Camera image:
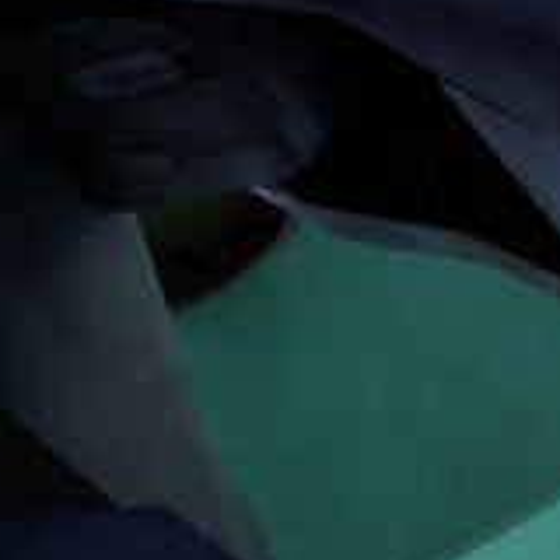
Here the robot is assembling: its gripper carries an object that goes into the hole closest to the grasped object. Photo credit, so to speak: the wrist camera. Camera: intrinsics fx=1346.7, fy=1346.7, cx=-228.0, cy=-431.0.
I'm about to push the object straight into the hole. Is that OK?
No. Swing the object's rear end 7.7° to the right, pivoting on its leading end. Move the object 2.8 mm to the left. Then slide it straight in.
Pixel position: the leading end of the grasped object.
(214, 236)
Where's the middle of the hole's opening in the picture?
(198, 260)
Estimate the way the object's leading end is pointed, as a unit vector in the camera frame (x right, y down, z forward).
[0.60, 0.66, 0.45]
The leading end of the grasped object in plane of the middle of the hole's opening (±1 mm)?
Yes
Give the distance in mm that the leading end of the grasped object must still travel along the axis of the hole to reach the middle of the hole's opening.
0.8 mm
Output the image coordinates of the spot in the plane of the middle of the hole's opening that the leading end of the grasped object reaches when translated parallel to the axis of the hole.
(217, 239)
